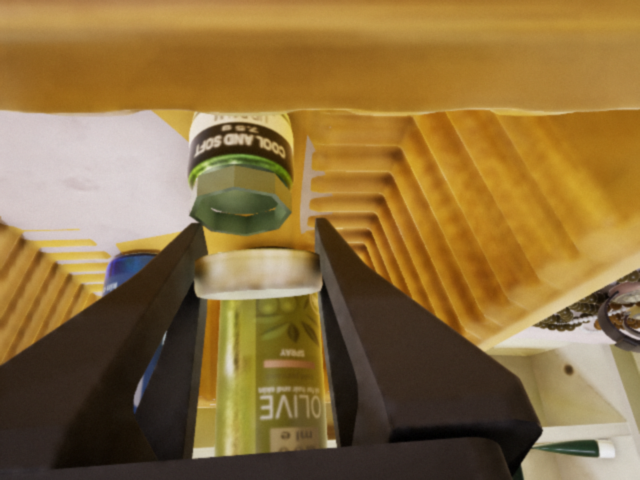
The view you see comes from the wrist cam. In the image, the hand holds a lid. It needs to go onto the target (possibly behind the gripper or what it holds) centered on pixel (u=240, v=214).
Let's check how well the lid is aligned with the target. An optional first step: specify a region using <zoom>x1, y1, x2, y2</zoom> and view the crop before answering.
<zoom>100, 80, 380, 360</zoom>
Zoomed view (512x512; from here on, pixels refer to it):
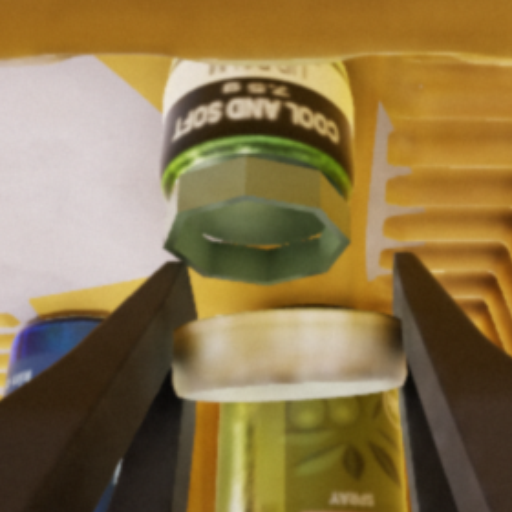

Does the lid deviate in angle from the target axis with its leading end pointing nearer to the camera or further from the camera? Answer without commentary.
Nearer

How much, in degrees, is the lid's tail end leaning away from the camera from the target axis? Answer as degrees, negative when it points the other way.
14

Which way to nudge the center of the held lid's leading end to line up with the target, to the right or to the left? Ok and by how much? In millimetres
Left, 4.8 mm

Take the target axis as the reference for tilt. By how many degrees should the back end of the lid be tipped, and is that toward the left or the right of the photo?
2°, toward the left.

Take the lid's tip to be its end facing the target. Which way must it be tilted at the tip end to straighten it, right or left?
right

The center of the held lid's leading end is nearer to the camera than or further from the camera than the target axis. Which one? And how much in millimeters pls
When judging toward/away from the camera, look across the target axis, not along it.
Further, 0.4 mm

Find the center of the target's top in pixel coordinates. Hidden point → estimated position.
[257, 246]

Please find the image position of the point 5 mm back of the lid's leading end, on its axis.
[291, 363]

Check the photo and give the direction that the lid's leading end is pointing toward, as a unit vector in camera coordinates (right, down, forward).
[-0.06, -0.98, 0.19]

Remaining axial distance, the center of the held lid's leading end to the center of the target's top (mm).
12.9 mm

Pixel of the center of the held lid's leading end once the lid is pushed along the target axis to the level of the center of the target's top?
[290, 248]

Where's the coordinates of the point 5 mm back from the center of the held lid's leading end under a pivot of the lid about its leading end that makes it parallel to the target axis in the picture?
[290, 361]

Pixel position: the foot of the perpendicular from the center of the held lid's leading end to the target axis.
[255, 326]
